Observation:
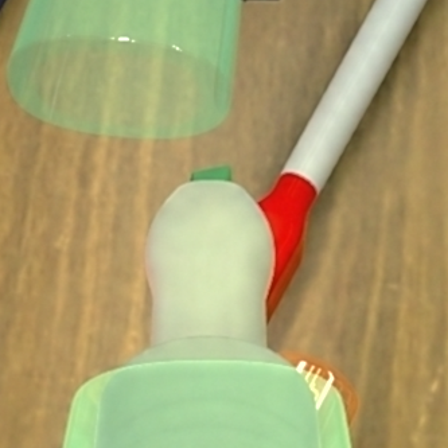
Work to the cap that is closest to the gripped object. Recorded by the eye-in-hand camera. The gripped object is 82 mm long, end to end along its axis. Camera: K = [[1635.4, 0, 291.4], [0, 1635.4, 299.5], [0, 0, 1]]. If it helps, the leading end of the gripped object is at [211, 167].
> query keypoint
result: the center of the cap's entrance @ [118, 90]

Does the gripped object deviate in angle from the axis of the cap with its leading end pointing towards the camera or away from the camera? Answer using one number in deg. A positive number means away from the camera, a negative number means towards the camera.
+5
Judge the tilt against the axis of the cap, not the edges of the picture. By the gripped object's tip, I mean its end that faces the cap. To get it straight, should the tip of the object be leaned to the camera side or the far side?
Lean it 5° to the camera side.
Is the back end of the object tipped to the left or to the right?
right
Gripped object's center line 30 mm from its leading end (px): [208, 382]
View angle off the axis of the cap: 44°
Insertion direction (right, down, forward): [0.09, -0.76, 0.64]
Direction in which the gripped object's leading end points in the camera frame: [-0.02, -0.73, 0.69]
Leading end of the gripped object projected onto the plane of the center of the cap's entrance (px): [223, 98]
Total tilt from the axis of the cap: 7°
